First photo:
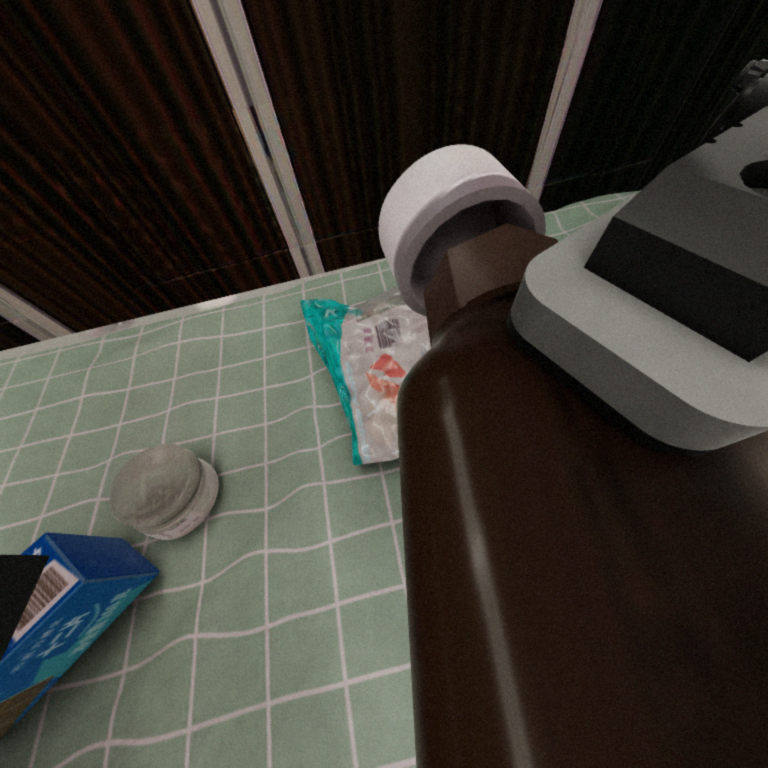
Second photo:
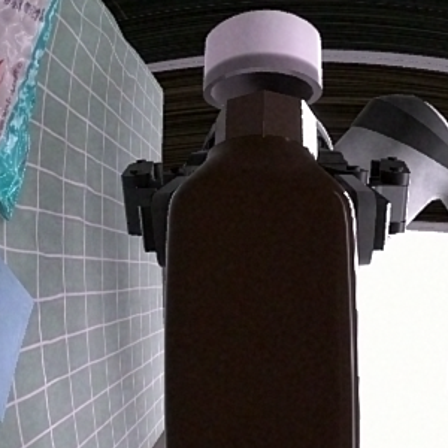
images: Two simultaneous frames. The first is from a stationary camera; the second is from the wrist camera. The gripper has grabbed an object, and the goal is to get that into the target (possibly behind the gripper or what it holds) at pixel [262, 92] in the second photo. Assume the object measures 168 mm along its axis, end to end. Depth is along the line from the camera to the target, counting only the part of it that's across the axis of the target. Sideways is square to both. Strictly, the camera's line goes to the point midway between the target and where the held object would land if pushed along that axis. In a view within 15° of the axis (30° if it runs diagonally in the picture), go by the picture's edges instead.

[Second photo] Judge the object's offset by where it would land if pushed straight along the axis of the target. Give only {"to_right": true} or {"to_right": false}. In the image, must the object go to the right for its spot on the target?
{"to_right": false}
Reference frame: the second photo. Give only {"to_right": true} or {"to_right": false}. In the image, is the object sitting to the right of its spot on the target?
{"to_right": true}
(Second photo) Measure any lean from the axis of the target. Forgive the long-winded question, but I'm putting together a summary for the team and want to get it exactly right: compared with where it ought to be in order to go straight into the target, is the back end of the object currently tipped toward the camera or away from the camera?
Toward
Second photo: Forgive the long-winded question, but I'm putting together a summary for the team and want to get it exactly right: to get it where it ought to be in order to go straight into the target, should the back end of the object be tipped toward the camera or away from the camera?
Away
